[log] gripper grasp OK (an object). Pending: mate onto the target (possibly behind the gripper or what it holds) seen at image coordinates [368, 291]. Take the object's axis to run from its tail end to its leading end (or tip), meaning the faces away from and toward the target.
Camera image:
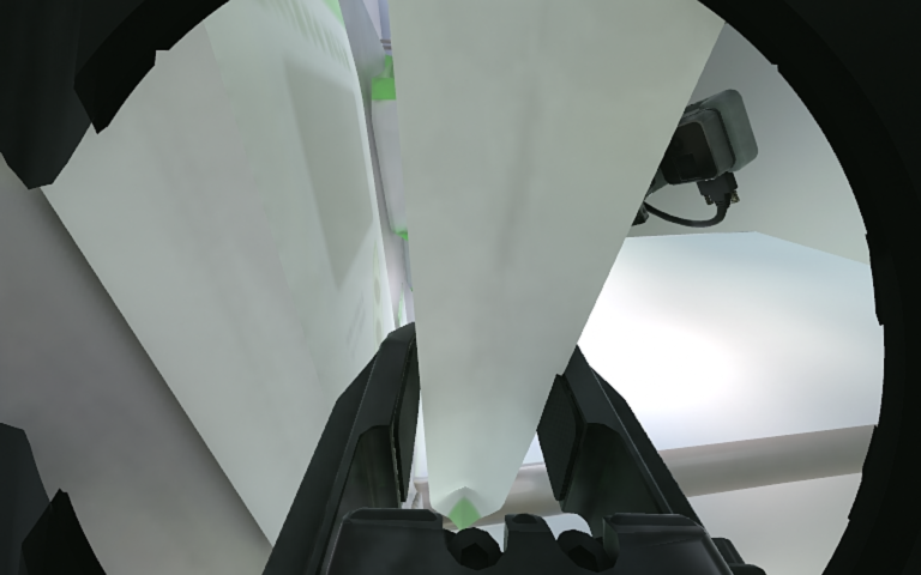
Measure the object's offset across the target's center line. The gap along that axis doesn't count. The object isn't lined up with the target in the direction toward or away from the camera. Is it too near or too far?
Too near
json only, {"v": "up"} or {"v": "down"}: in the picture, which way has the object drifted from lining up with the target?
{"v": "up"}
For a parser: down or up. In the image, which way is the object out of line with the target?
up
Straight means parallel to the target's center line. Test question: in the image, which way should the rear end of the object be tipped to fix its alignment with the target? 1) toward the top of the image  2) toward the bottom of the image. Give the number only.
1
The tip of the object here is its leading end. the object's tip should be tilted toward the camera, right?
yes
